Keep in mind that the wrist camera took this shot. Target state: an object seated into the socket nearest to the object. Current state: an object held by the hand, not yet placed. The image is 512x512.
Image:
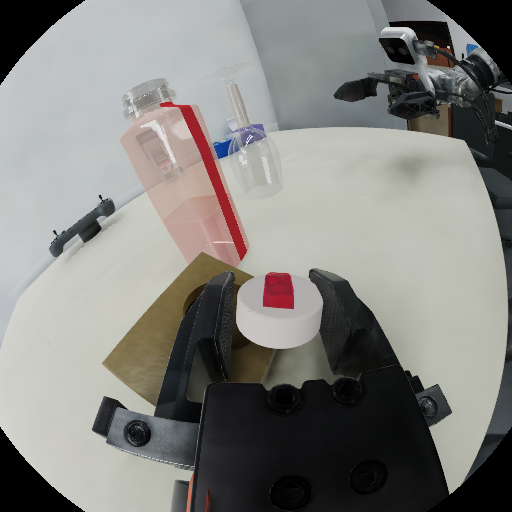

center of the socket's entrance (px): x=223, y=312
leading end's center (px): x=278, y=317
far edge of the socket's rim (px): x=237, y=284
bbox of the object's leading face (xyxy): [236, 294, 320, 349]
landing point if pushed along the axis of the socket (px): x=273, y=327
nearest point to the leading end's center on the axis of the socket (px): x=225, y=302

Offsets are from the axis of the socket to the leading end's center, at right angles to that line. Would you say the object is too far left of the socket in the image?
No

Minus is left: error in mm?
26.0 mm

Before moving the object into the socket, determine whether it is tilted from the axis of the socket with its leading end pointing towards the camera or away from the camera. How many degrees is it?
towards, 16°

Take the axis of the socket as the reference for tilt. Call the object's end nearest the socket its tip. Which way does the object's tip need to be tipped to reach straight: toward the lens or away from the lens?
Away from the lens, by 16°.
